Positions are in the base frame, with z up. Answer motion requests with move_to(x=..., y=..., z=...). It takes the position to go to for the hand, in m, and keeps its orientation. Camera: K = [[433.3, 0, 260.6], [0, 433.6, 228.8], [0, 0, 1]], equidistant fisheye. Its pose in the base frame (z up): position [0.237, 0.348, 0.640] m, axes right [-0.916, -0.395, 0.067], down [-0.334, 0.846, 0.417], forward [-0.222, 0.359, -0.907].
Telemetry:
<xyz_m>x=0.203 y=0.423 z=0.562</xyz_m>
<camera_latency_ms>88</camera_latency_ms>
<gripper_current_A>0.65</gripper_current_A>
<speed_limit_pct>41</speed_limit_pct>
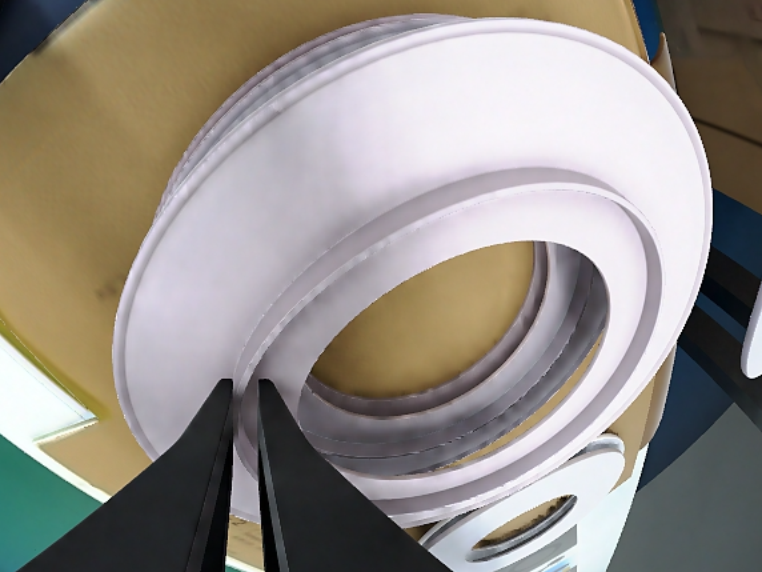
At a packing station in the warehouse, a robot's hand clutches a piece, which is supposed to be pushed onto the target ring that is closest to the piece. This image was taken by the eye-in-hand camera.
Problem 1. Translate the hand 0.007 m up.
move_to(x=0.203, y=0.423, z=0.569)
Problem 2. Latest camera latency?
88 ms
